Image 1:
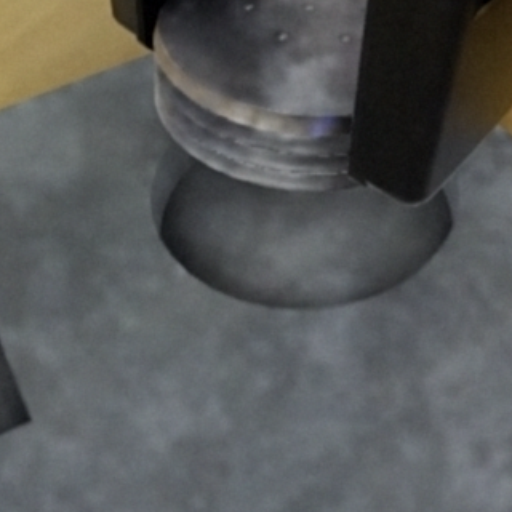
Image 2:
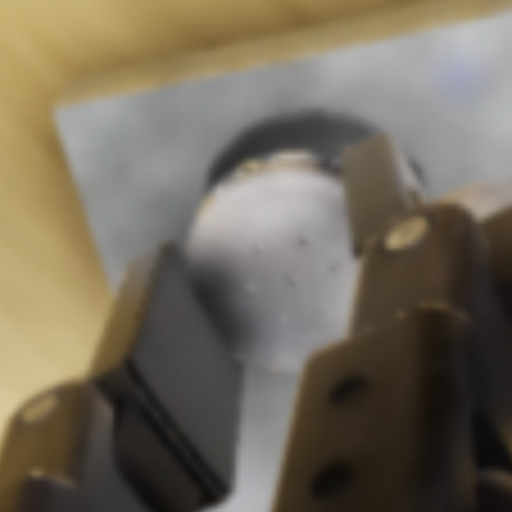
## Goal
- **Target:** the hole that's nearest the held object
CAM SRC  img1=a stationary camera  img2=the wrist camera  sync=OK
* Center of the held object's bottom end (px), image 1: (297, 92)
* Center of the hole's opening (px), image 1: (304, 181)
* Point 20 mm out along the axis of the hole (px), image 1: (298, 39)
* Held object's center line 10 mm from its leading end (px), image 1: (307, 13)
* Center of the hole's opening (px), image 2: (314, 219)
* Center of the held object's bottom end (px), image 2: (297, 253)
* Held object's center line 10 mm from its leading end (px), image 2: (293, 277)
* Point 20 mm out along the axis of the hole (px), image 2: (307, 283)
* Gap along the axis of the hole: 12 mm
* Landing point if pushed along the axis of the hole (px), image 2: (302, 218)
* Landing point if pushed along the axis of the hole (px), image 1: (300, 170)
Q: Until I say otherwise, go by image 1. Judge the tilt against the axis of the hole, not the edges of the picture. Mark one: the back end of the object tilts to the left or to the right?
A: right
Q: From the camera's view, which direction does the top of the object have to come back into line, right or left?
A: Left
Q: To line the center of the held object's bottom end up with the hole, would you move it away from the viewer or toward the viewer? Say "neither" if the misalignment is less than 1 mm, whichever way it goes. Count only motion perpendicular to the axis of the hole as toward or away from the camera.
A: Toward
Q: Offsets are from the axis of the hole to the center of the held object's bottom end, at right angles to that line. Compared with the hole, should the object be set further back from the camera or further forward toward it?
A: Further forward
